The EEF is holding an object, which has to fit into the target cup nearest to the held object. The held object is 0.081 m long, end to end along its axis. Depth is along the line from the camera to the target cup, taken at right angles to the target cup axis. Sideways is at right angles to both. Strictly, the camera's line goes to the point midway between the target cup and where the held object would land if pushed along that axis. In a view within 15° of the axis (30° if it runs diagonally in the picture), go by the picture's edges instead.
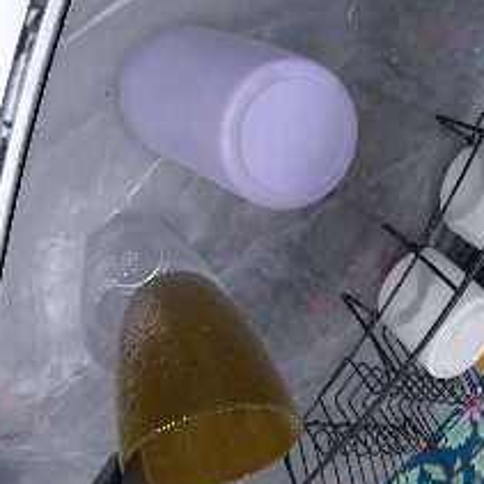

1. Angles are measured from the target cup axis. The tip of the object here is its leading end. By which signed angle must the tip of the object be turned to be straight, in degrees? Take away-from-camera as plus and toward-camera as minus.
+8°

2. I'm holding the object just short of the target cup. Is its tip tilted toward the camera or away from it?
Toward the camera.

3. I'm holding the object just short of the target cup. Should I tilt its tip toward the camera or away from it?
Away from the camera.

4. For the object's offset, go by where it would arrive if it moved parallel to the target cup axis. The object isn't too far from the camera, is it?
No, it isn't.

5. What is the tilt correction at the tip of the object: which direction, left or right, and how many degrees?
Left, 6°

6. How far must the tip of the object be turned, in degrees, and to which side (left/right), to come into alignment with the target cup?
6 degrees, left

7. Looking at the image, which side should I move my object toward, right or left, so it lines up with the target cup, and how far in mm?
Left, 11.2 mm

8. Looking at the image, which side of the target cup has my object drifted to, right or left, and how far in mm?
Right, 11.2 mm

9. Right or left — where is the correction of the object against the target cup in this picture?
Left
